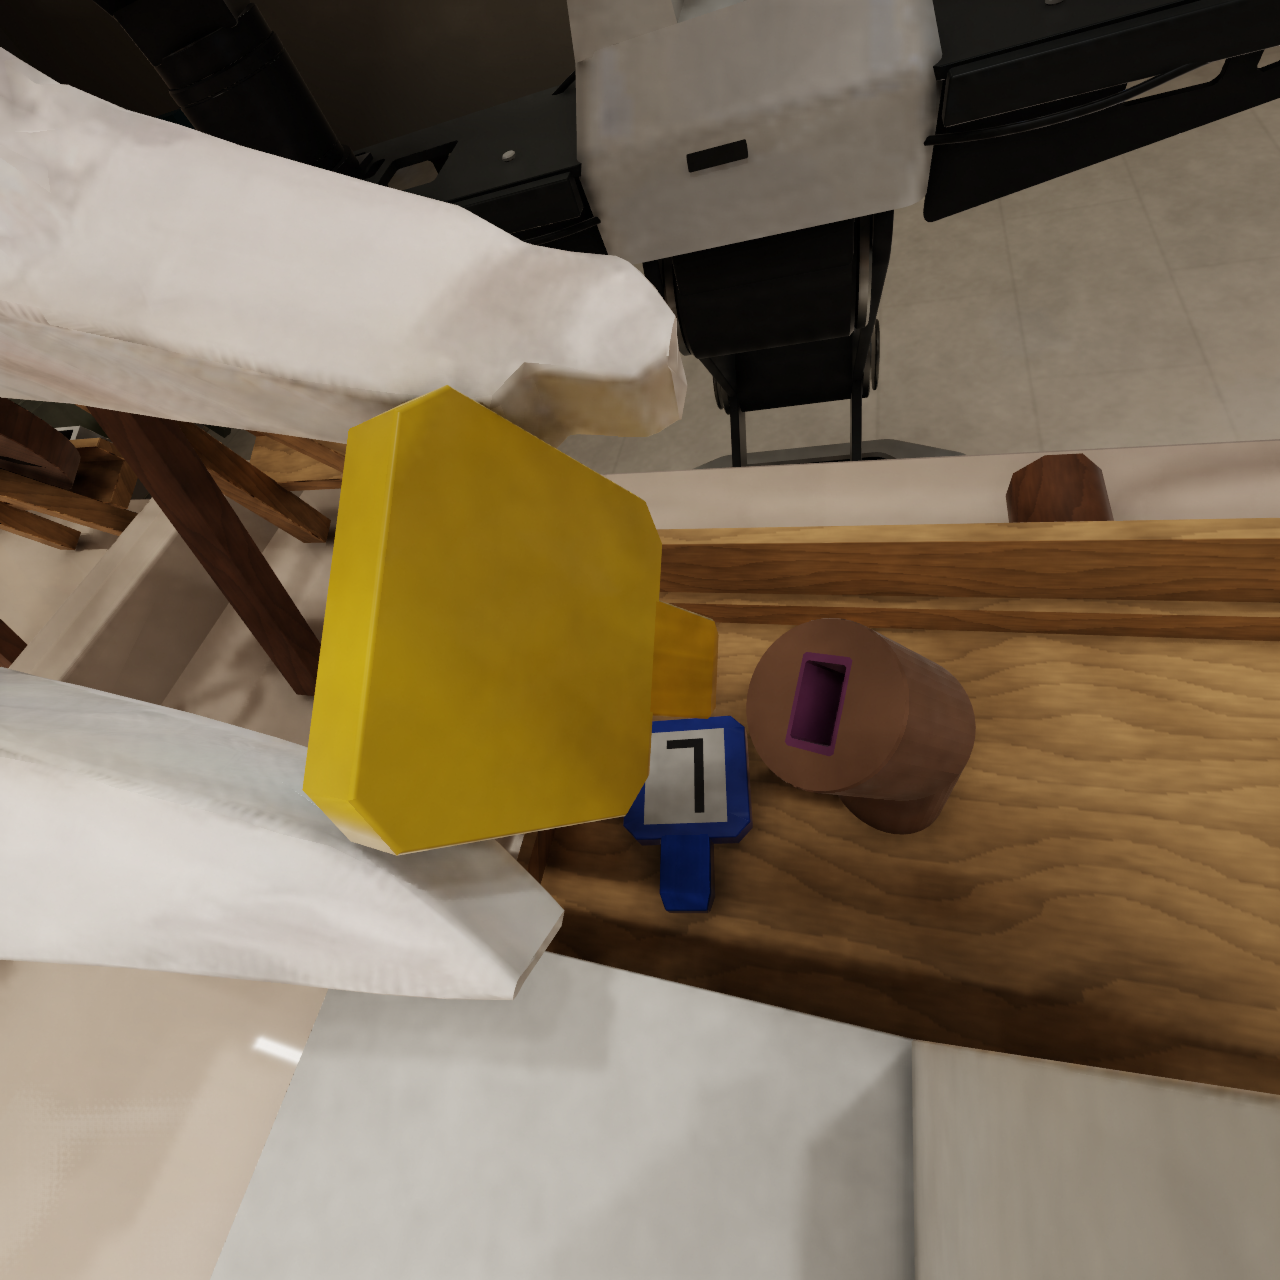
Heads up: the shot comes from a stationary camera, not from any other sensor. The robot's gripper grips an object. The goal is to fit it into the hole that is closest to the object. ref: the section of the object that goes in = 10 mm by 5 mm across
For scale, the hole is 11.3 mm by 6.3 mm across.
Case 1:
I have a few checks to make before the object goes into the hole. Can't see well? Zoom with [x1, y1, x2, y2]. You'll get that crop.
[270, 270, 900, 900]
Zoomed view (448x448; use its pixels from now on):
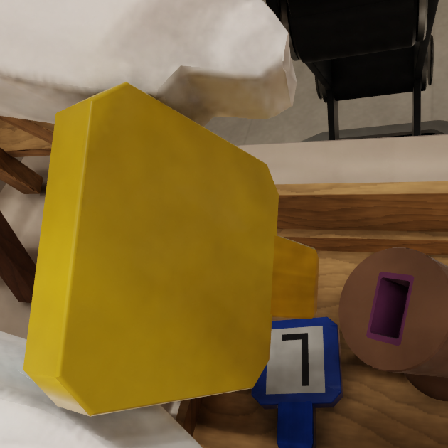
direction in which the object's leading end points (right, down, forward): [0.57, 0.14, 0.81]
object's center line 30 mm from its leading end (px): (151, 253)

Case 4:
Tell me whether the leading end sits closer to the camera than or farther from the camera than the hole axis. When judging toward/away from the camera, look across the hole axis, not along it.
closer

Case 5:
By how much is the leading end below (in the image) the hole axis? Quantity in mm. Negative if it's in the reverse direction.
0
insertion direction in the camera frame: [0.71, 0.22, 0.67]
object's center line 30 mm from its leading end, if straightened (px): (120, 229)
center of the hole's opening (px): (389, 307)

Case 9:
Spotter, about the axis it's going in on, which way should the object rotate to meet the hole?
Clockwise

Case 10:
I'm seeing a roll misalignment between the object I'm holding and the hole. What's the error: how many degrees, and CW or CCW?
9.1° CCW
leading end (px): (309, 285)
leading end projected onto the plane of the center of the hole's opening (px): (398, 311)

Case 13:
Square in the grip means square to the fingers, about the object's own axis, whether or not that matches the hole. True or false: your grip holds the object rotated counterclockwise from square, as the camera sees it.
True

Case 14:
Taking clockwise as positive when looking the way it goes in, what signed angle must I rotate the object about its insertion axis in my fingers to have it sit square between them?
9.6°

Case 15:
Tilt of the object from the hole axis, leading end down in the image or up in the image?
up

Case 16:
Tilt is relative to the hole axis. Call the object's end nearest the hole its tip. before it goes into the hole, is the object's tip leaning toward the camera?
no

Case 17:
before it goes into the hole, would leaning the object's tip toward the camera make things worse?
no
